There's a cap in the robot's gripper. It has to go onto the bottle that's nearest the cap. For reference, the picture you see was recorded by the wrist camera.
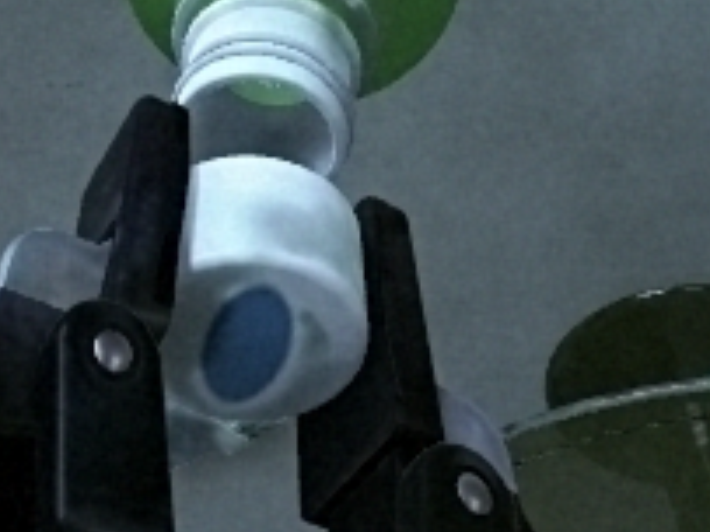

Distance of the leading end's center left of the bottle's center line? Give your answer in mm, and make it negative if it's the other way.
-0.6

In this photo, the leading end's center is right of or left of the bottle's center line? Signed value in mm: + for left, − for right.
-0.6

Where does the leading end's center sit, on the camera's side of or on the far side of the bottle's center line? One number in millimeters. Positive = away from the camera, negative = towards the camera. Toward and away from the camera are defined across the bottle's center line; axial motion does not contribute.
2.4

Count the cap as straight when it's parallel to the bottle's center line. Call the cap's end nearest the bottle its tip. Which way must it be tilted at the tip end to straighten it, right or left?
right

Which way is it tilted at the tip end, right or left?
left

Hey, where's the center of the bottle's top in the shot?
[258, 144]

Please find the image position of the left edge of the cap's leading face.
[135, 231]

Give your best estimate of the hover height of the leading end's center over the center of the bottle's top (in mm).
16.7 mm

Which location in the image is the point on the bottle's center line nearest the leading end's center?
[245, 228]

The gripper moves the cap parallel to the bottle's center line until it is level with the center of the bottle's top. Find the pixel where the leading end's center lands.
[260, 157]
